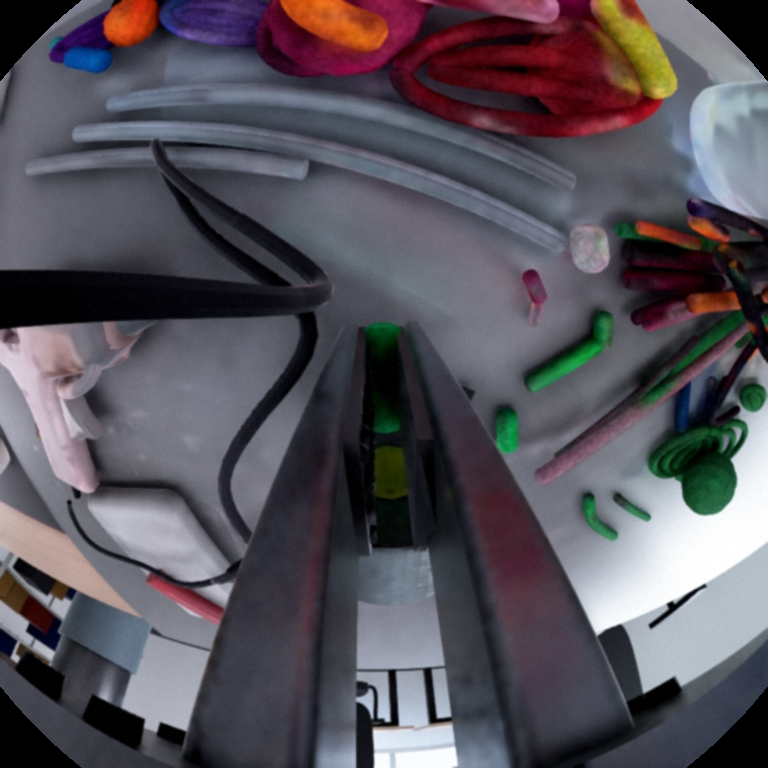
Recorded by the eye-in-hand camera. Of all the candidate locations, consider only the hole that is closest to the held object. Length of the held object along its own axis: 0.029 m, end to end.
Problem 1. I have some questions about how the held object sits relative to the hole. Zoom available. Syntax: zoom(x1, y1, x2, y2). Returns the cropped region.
zoom(260, 290, 540, 570)
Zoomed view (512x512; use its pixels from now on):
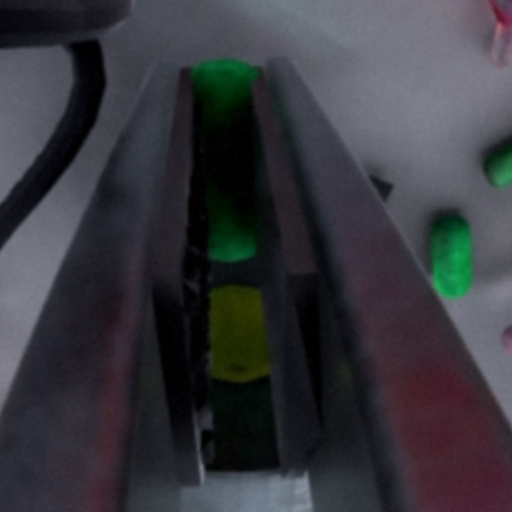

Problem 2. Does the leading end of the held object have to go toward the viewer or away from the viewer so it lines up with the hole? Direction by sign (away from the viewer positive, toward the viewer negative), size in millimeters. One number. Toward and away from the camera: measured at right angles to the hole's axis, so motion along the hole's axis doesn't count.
-10

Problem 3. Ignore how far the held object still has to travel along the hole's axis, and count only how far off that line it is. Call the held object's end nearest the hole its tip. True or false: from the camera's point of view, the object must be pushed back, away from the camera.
False

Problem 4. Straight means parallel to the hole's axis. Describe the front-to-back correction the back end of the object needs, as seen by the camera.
Leaning toward the camera

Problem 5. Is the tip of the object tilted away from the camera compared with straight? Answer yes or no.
no

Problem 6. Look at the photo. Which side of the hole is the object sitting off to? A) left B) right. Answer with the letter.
A

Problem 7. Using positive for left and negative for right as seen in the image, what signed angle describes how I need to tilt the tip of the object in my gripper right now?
2°

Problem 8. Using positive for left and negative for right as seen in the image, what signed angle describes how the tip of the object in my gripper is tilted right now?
-2°

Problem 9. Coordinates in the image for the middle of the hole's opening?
(235, 329)

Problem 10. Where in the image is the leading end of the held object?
(230, 250)

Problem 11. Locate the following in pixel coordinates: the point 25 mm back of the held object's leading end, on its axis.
(223, 90)

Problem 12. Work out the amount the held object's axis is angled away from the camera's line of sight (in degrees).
59°

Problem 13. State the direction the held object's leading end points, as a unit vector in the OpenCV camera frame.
[0.04, 0.91, 0.41]

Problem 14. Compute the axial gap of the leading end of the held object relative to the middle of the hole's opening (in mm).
7 mm

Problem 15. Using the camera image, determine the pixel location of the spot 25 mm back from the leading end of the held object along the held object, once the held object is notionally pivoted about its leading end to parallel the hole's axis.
(228, 94)

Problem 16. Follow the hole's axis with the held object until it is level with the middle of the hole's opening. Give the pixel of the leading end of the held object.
(230, 285)

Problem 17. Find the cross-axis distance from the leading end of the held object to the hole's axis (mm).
10 mm
